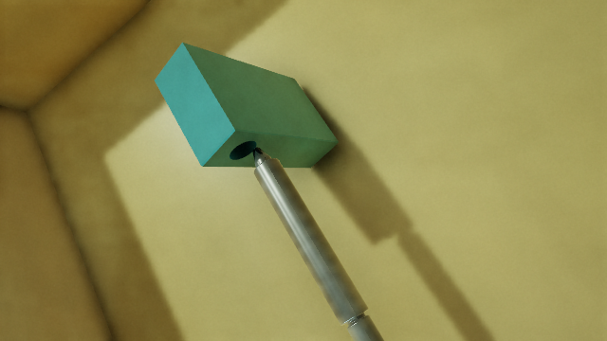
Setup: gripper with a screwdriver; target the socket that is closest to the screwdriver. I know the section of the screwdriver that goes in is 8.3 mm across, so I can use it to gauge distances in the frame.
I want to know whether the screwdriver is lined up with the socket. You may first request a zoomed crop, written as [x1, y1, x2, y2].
[180, 100, 310, 230]
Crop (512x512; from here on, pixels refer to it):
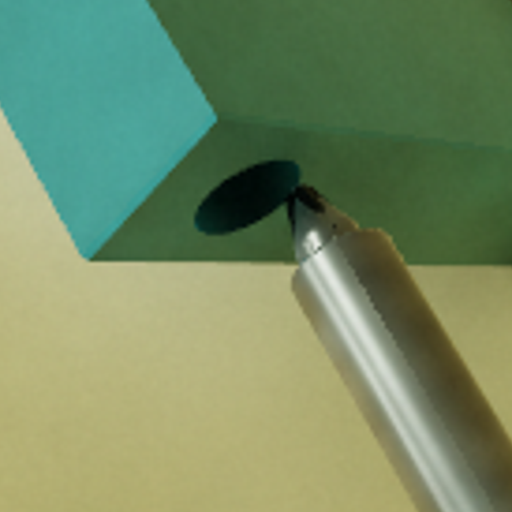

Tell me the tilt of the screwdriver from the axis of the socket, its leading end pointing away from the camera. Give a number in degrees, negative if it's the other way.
1

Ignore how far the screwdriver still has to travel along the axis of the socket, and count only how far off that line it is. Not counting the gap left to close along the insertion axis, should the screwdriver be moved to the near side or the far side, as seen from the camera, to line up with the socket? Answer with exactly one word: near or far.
far

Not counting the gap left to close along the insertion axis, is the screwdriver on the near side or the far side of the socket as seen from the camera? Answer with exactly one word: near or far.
near

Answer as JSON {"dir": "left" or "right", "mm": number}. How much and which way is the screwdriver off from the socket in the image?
{"dir": "right", "mm": 3.5}

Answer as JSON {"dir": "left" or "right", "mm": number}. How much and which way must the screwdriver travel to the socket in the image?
{"dir": "left", "mm": 3.5}
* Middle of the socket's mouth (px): (248, 197)
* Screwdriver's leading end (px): (295, 188)
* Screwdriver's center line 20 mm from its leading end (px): (423, 404)
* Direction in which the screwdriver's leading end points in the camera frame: [-0.50, -0.79, 0.36]
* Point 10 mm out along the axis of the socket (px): (309, 301)
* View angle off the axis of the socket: 64°
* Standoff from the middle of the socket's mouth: 2.4 mm
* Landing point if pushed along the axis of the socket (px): (280, 164)
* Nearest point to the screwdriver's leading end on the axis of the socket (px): (262, 222)
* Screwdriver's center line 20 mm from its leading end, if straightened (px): (427, 404)
